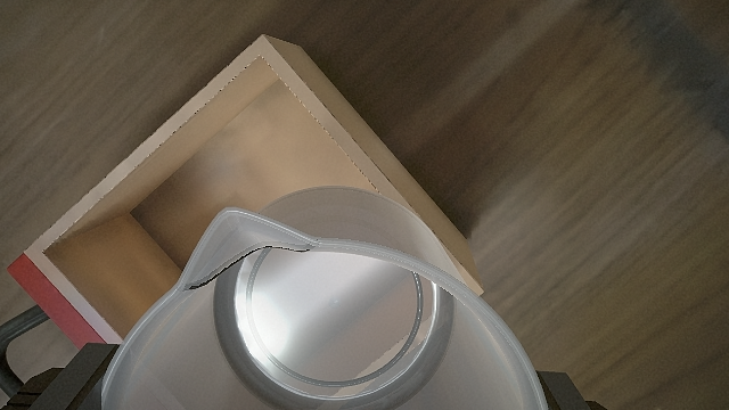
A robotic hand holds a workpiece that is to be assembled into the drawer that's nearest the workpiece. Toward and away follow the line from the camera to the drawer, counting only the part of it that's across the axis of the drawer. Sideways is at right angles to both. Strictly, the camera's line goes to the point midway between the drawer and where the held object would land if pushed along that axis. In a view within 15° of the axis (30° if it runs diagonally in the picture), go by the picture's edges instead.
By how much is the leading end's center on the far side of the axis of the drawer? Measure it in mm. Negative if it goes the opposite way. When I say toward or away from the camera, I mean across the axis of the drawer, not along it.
-20
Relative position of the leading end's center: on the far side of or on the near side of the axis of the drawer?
Near side
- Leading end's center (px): x=334, y=301
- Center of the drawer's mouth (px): x=250, y=270
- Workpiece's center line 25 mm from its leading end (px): x=332, y=330
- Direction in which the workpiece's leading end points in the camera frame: [-0.02, -0.16, 0.99]
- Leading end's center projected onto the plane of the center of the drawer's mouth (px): x=347, y=264
